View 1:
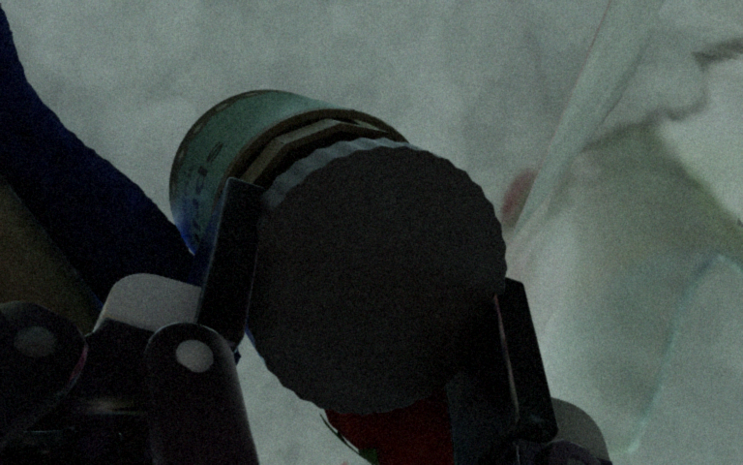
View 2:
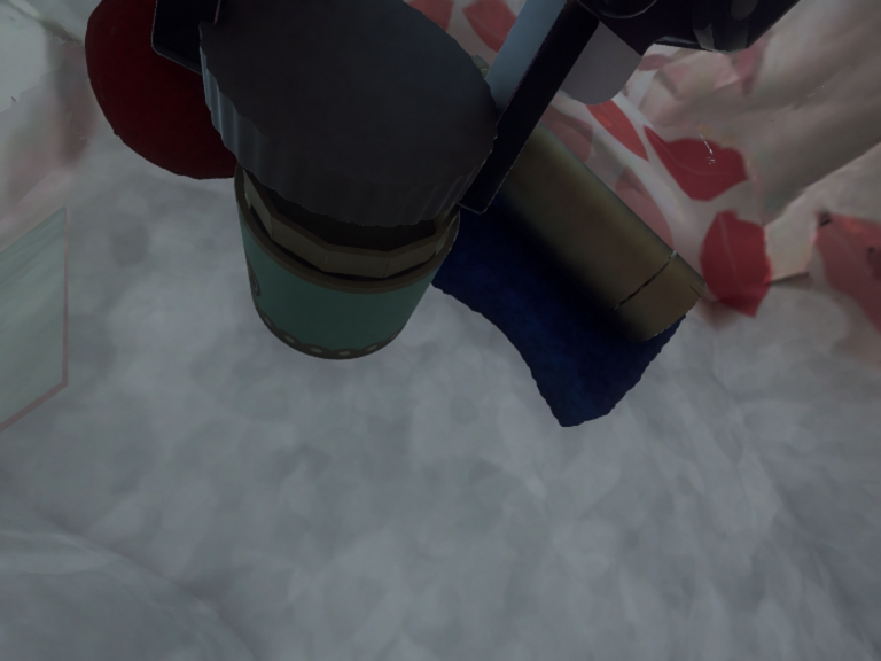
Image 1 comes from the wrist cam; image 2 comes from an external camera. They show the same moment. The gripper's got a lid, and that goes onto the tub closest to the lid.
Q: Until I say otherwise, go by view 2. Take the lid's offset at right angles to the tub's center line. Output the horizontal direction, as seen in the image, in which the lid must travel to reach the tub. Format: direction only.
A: right

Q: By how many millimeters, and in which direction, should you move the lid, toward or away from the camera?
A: 4.2 mm toward the camera

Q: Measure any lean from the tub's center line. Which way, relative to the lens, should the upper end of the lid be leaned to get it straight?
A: Toward the lens

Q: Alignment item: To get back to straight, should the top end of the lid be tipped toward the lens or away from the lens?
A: The top end should be tipped 2° toward the lens.

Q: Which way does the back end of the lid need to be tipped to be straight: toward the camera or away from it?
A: The back end needs to be tipped toward the camera.

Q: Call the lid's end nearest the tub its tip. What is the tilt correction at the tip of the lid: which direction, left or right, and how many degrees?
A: Right, 3°

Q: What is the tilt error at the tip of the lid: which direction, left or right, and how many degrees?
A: Left, 3°

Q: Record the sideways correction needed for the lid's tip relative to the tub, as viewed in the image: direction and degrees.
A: Right, 3°
